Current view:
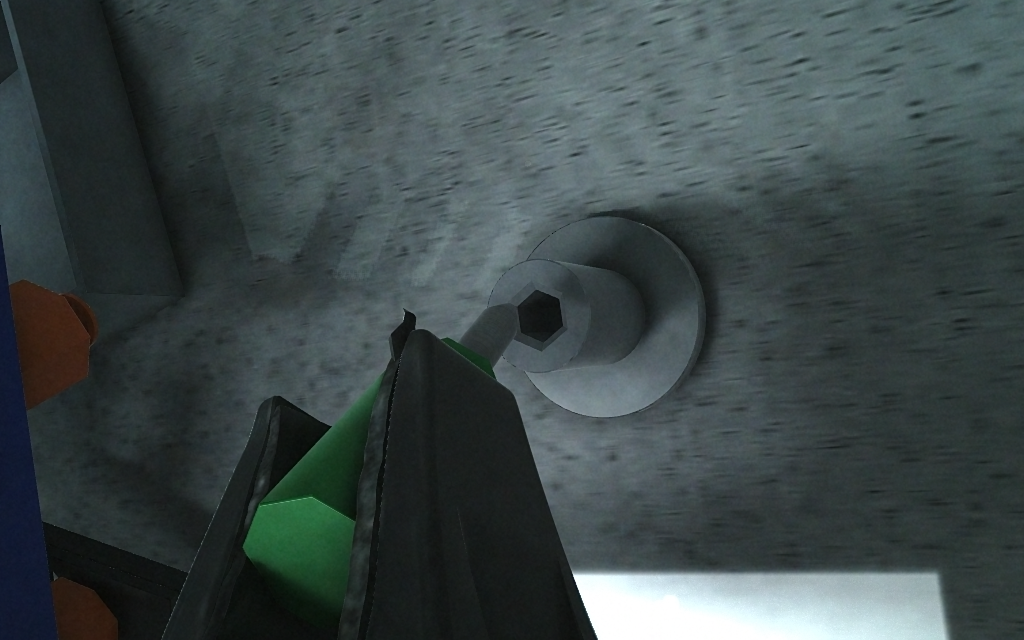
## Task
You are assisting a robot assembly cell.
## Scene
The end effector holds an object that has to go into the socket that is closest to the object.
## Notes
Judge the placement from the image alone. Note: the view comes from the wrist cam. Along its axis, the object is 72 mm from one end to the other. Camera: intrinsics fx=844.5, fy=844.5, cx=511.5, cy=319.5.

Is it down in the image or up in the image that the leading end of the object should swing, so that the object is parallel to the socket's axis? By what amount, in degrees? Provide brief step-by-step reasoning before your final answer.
Leading end at (508, 310)
50 mm back along its center line: (399, 455)
If it were straight, that would be at (329, 304)
The difference has a component of 149.1 px down in the image
At about 7.98 px/mm, that's 149.1 / 7.98 = 18.7 mm
Its back end leans asin(18.7 / 50) = 22° that way, so its leading end points up in the image
Answer: 22° down
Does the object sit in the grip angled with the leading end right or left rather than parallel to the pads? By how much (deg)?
1° right
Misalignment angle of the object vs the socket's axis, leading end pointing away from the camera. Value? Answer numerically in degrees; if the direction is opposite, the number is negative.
+10
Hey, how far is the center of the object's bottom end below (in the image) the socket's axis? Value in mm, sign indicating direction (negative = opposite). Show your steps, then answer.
Leading end at (508, 310), socket at (536, 316)
Gap along the axis ≈ 12.4 mm
Pushed straight in, it lands at (538, 311)
Its miss has a component of 4.7 px up in the image
Scale that way ≈ 5.23 px/mm
Offset = 4.7 / 5.23 = 0.9 mm
Answer: -0.9
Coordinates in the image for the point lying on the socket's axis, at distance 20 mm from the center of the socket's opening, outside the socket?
(487, 315)
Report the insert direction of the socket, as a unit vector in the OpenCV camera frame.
[0.44, 0.01, 0.90]
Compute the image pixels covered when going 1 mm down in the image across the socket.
5.2
